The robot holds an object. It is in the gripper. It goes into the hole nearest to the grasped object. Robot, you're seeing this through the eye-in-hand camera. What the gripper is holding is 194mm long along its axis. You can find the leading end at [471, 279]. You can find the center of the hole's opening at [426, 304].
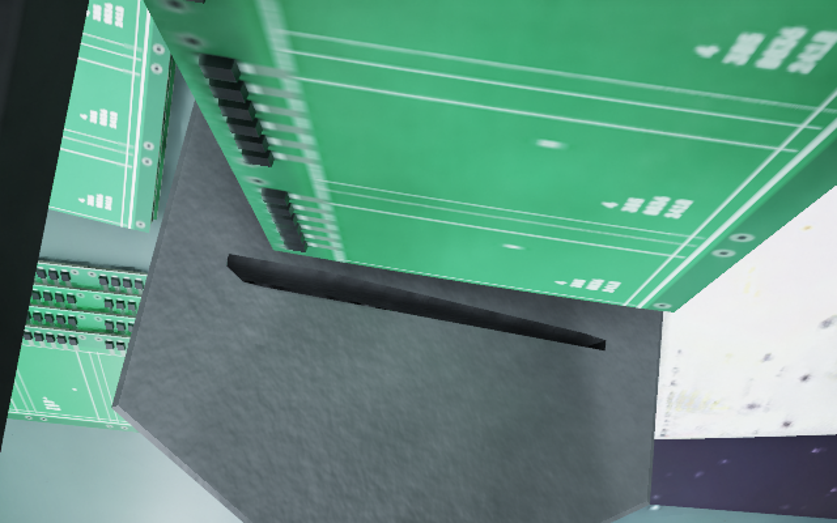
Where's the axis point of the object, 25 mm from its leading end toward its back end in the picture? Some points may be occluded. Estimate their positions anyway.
[482, 236]

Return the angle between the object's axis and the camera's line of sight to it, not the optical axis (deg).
17

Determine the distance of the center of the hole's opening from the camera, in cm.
16.6 cm

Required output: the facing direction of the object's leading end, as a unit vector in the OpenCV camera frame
[-0.01, 0.31, 0.95]

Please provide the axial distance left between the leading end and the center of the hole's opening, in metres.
0.0113

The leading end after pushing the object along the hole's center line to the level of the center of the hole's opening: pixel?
[454, 291]

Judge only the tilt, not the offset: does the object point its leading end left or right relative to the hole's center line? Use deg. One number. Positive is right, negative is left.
15

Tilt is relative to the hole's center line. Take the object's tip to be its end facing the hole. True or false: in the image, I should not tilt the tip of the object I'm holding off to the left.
False

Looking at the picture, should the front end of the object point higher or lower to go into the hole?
higher

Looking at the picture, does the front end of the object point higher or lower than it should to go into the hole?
lower

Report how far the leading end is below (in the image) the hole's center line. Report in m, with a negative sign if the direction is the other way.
-0.0032

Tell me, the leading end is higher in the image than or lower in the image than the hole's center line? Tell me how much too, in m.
0.0032 m higher

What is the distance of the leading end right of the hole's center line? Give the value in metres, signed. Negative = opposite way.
0.0062

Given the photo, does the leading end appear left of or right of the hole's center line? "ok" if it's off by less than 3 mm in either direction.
right
